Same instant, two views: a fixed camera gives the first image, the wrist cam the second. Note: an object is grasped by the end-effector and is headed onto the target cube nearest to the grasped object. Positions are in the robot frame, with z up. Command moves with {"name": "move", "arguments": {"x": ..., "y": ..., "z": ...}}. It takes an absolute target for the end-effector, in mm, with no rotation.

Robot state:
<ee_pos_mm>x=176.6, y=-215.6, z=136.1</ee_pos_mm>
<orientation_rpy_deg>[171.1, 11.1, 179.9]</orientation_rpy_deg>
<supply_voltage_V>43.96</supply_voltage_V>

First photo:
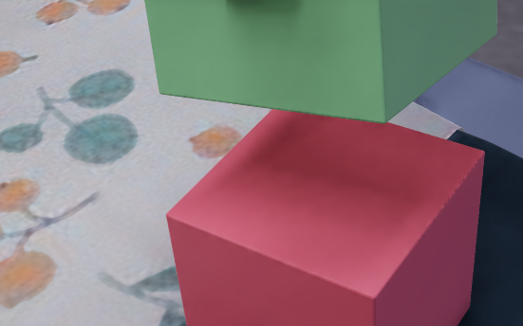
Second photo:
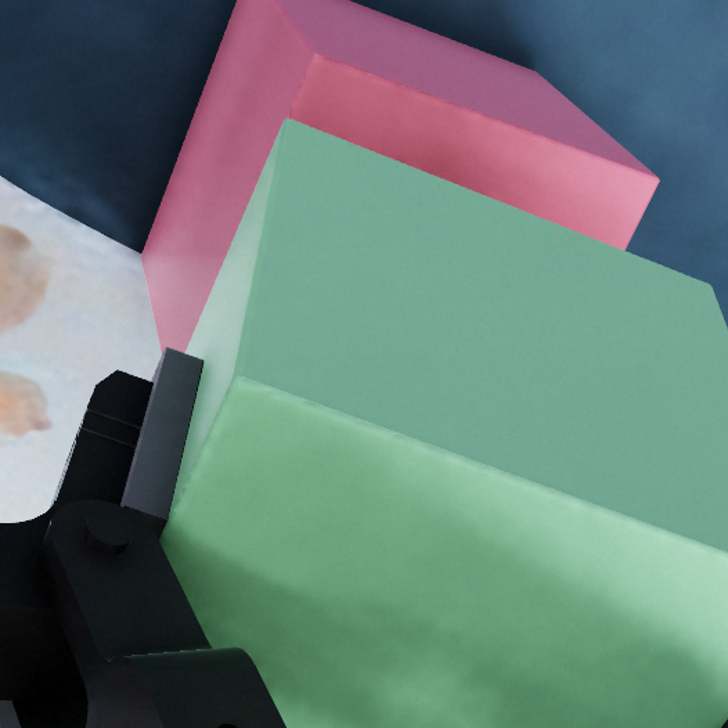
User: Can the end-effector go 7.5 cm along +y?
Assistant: {"name": "move", "arguments": {"x": 176.6, "y": -140.6, "z": 136.1}}
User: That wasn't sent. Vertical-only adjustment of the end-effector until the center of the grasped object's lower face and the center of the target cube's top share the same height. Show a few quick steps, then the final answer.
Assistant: Now at x=176.6, y=-215.6, z=136.1
Move by x=0.0, y=0.0, z=-34.6
x: 176.6 + 0.0 = 176.6
y: -215.6 + 0.0 = -215.6
z: 136.1 - 34.6 = 101.5
Answer: {"name": "move", "arguments": {"x": 176.6, "y": -215.6, "z": 101.5}}
